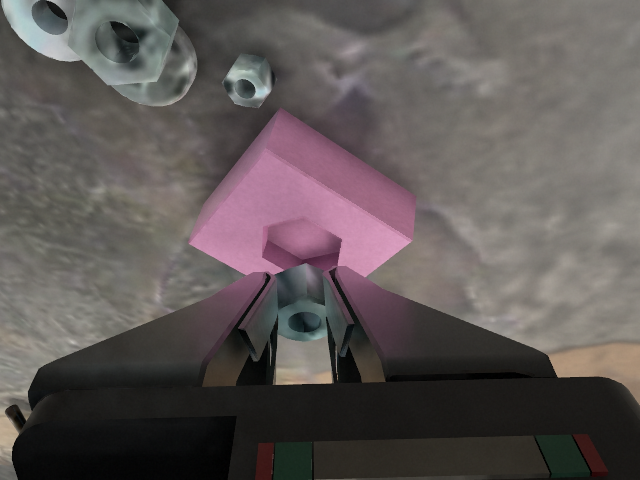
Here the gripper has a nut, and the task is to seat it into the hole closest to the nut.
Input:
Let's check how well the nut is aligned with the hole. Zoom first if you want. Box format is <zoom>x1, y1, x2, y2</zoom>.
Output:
<zoom>220, 180, 390, 350</zoom>
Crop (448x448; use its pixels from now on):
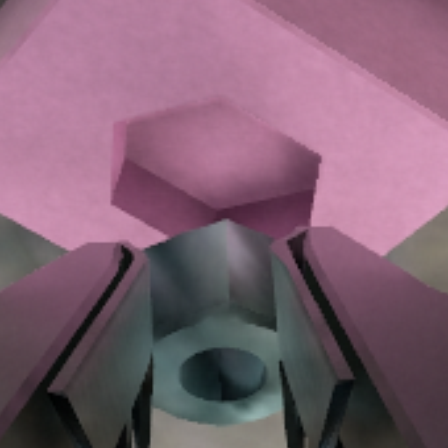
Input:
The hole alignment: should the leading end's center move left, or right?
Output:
left
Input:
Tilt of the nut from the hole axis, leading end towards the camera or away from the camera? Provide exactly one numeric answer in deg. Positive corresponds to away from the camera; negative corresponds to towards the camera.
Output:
3
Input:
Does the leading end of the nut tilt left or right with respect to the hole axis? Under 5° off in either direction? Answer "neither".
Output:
left
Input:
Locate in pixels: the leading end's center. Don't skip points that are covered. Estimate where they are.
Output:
x=220, y=279
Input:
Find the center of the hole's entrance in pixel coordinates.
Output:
x=212, y=180
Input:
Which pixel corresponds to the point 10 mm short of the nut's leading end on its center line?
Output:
x=222, y=366
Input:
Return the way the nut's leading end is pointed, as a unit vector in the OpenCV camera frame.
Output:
[-0.04, -0.72, 0.70]
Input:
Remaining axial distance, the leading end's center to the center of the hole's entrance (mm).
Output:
11.8 mm
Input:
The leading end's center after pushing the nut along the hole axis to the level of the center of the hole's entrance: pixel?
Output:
x=242, y=187
